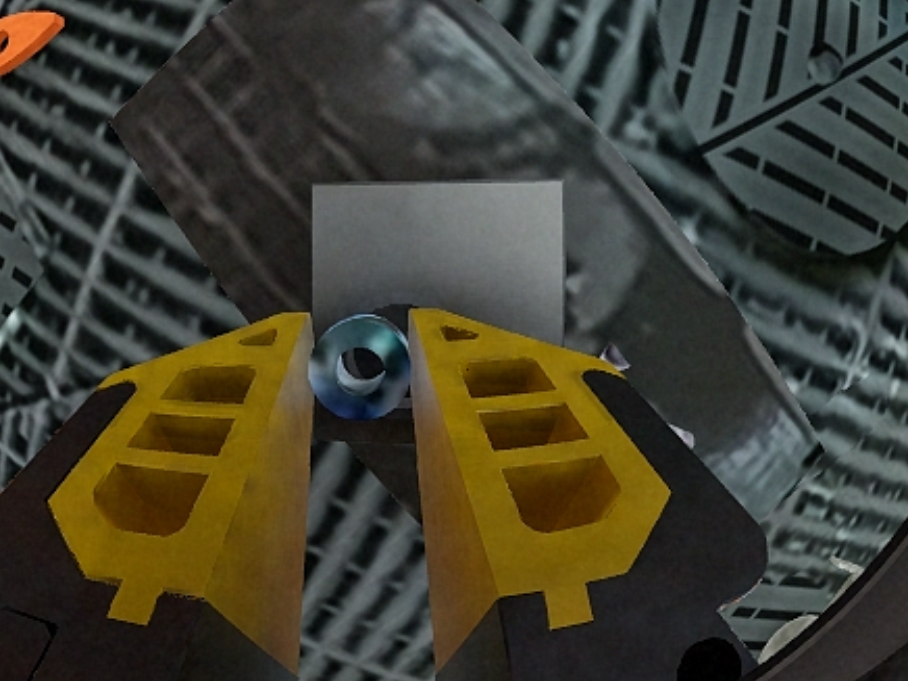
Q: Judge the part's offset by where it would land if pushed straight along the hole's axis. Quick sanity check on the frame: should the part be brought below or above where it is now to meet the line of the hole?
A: Below
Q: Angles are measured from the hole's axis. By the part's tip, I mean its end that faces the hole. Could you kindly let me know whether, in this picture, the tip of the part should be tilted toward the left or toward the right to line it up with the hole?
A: The tip should be tilted toward the right.
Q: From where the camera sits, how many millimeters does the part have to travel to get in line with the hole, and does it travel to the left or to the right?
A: 6.3 mm, to the right
